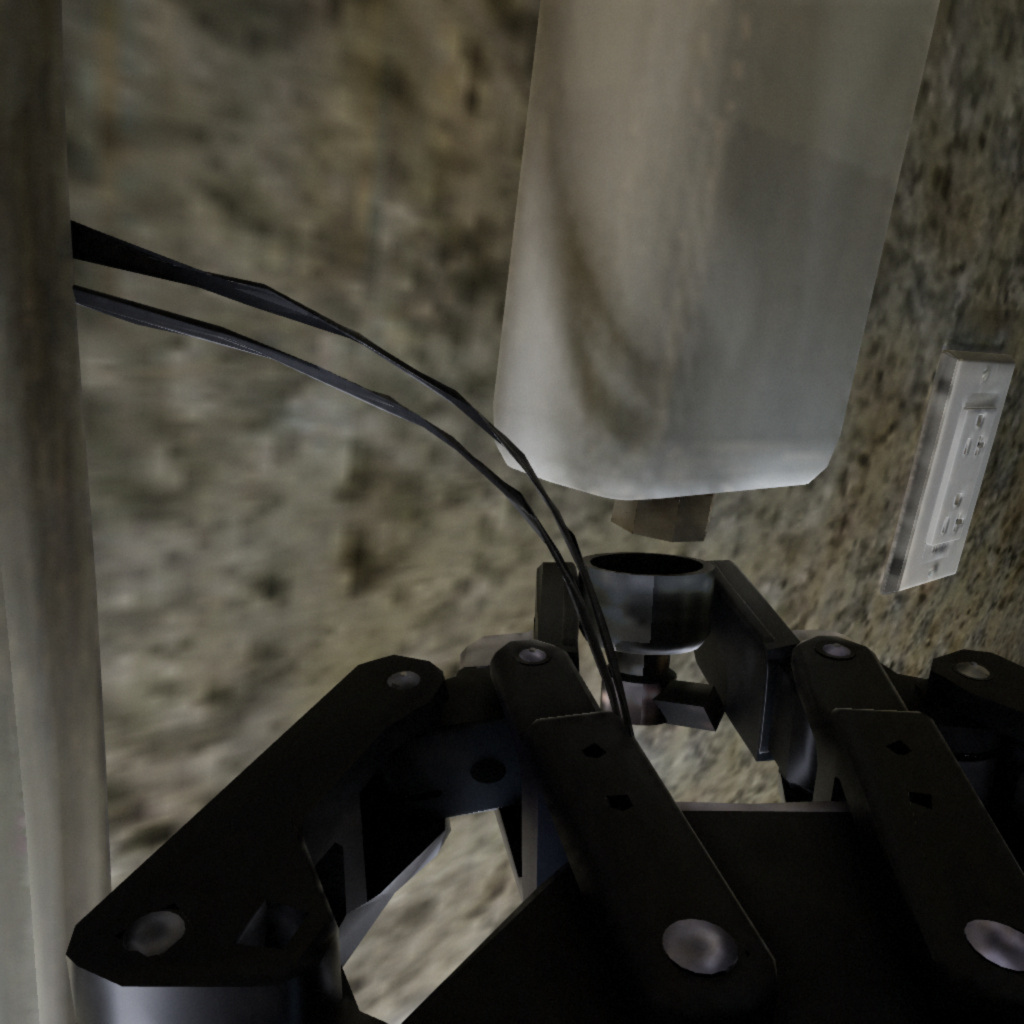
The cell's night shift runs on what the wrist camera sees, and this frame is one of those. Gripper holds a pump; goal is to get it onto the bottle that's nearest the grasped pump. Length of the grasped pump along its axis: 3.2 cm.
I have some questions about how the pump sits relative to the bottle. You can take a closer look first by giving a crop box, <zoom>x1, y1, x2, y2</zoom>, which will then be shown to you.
<zoom>520, 410, 870, 760</zoom>
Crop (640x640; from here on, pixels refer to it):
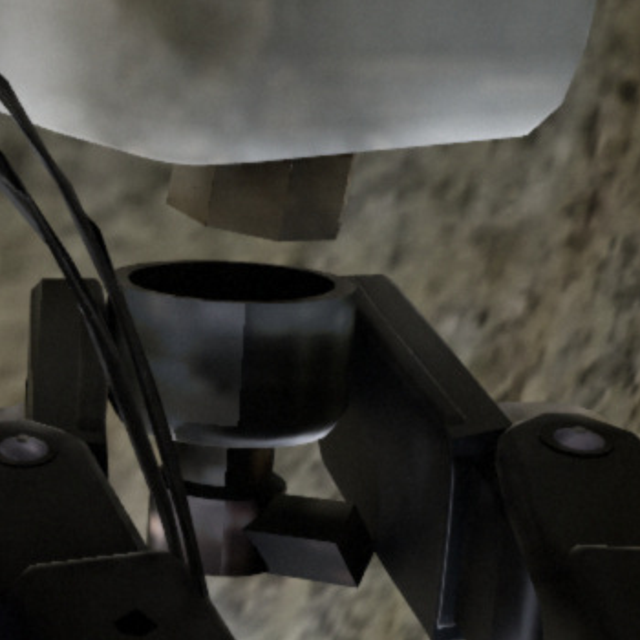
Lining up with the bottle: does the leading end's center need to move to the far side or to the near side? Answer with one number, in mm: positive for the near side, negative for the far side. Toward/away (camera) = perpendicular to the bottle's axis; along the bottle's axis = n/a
-11.6
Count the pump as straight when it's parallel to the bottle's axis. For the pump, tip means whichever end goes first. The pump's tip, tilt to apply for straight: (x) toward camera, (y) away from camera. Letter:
x
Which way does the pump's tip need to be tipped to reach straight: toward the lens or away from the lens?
Toward the lens, by 5°.
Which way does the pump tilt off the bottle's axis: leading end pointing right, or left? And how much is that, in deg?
6° left
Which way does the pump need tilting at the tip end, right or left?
Right
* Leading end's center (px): (230, 275)
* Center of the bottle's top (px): (255, 213)
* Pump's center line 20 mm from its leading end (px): (218, 459)
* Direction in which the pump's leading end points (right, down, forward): [0.04, -0.99, -0.16]
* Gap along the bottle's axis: 3.9 mm
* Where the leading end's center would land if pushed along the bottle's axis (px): (237, 239)
